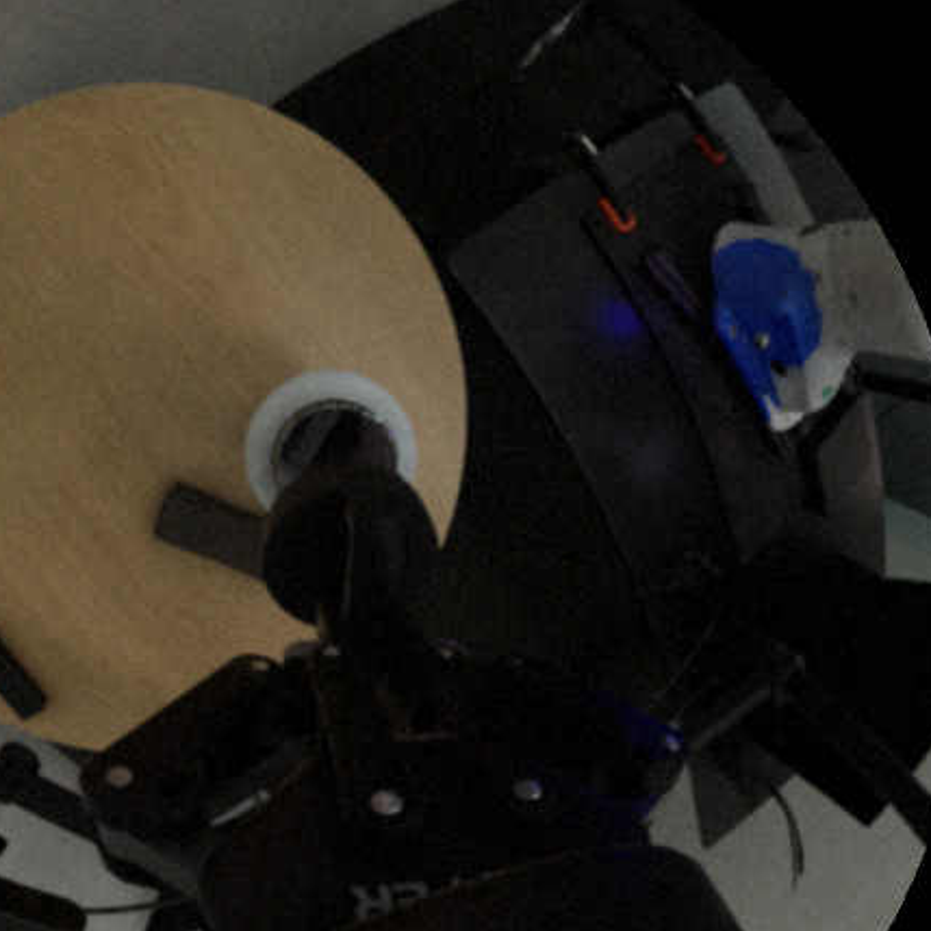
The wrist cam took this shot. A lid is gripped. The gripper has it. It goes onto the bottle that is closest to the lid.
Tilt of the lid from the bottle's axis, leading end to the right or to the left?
left

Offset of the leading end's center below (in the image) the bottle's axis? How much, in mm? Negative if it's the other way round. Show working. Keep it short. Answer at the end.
Leading end at (346, 535), bottle at (337, 467)
Gap along the axis ≈ 28.8 mm
Pushed straight on, it lands at (339, 517)
Its miss has a component of 49.4 px toward the bottom of the picture
Scale that way ≈ 2.14 px/mm
Offset = 49.4 / 2.14 = 23.1 mm
=> 23.1

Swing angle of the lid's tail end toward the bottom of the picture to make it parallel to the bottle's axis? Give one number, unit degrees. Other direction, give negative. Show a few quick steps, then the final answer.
Leading end at (346, 535)
50 mm back along its center line: (362, 620)
If it were straight, that would be at (361, 581)
The difference has a component of 42.4 px toward the bottom of the picture
At about 2.84 px/mm, that's 42.4 / 2.84 = 14.9 mm
Its tail end leans asin(14.9 / 50) = 17° that way, so its leading end points toward the top of the picture
=> -17
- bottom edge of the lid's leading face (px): (338, 598)
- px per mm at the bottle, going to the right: 2.2
